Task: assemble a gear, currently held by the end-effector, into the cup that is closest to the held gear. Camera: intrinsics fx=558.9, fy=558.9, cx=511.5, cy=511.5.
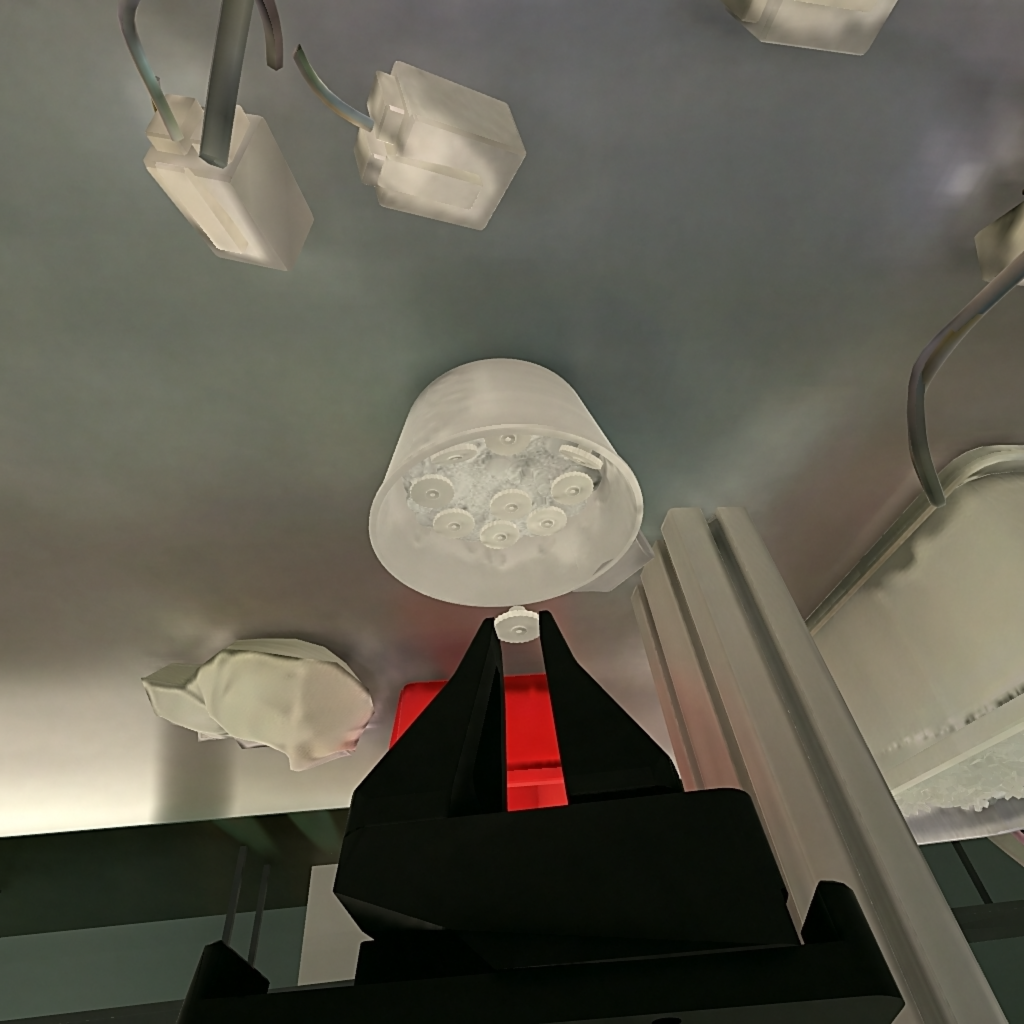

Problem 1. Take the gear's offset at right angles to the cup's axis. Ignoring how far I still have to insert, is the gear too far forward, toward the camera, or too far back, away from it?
It's too far back.
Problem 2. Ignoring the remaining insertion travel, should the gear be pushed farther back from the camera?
No.
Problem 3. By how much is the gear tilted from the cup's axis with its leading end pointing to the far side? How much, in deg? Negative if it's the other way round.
1
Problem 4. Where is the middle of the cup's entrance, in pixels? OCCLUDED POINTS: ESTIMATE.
(508, 533)
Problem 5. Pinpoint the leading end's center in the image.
(517, 610)
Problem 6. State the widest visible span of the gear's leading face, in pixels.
17 px
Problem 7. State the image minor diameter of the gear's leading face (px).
9 px
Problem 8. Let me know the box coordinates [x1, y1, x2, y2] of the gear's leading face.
[509, 605, 525, 614]
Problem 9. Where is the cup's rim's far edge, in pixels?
(516, 602)
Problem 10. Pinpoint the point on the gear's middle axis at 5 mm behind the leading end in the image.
(518, 624)
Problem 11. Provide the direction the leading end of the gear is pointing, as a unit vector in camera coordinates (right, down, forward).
[-0.06, -0.73, 0.68]
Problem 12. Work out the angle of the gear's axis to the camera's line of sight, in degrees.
57°
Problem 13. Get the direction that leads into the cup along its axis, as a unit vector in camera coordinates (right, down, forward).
[-0.10, -0.74, 0.66]
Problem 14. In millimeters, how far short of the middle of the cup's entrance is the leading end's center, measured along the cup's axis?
28 mm
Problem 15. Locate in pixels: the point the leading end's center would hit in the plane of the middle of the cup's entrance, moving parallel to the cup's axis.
(508, 540)
